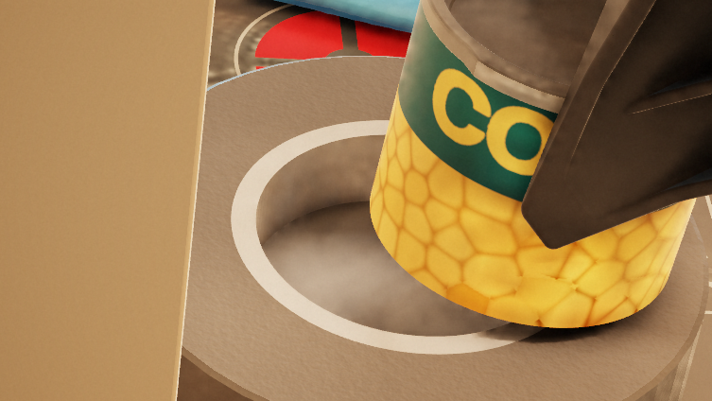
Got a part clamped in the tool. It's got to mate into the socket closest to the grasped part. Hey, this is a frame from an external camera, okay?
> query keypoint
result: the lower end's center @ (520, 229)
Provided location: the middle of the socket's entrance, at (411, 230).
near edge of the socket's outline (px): (389, 332)
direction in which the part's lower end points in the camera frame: [-0.18, 0.79, 0.58]
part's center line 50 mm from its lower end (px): (576, 31)
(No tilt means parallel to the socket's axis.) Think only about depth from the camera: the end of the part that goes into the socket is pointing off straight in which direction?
Toward the camera
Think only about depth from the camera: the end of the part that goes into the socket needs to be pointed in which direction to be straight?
Away from the camera
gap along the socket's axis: 4.3 mm
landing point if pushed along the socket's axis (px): (517, 244)
